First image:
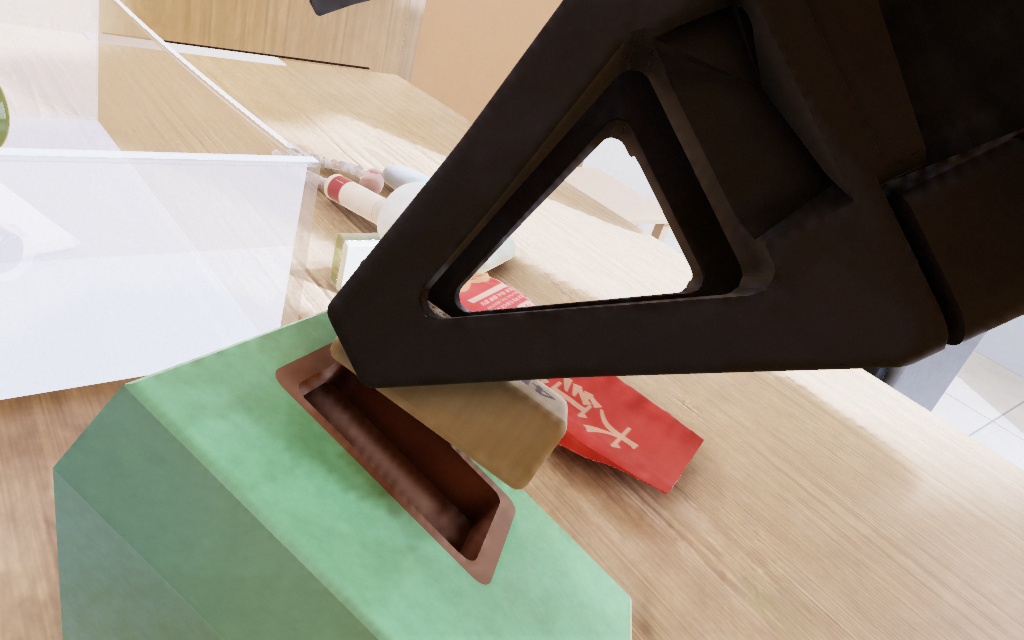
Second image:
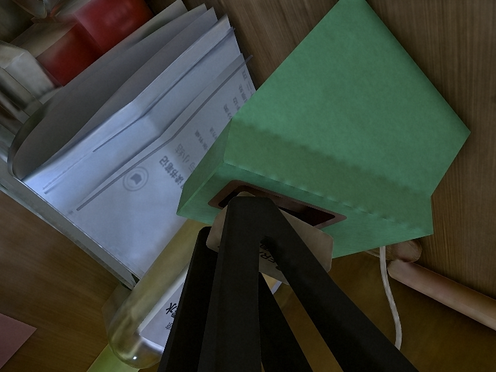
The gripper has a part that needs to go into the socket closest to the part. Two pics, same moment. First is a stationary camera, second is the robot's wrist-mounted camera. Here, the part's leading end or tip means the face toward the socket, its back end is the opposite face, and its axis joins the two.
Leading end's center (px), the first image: (435,411)
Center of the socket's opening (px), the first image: (408,447)
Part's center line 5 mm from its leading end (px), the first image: (451,388)
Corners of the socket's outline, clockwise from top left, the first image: (293,386), (355,351), (502,497), (473,566)
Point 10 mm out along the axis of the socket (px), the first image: (447,410)
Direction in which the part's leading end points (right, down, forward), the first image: [-0.58, 0.81, 0.08]
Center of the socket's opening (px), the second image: (274,210)
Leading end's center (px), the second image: (273,225)
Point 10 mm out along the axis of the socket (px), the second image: (271,235)
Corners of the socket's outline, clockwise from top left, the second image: (216,205), (241,183), (338,216), (300,231)
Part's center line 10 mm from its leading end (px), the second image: (267,249)
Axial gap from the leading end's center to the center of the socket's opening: 7 mm
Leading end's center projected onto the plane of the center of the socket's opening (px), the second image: (275,208)
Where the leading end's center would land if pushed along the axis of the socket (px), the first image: (408,437)
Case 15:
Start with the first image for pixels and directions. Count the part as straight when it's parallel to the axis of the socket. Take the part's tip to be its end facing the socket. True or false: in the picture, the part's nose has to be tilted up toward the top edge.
True
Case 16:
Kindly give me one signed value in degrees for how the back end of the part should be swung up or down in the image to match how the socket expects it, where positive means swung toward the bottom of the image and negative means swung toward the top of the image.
+10°
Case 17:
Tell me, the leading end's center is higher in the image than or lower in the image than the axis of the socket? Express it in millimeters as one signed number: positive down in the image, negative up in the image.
-1
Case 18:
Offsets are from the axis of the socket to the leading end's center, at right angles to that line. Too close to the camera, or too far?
Too far.
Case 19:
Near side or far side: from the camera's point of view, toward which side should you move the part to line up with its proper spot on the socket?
Near side
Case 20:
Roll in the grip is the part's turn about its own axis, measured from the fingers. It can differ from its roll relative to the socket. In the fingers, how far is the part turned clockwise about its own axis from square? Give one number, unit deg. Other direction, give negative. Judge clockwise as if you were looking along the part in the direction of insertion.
0
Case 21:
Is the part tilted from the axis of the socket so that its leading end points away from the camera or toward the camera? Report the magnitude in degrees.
Toward, 8°
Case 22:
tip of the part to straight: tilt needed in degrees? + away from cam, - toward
+8°
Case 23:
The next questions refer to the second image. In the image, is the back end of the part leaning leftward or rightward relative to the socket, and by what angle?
Leftward, 5°
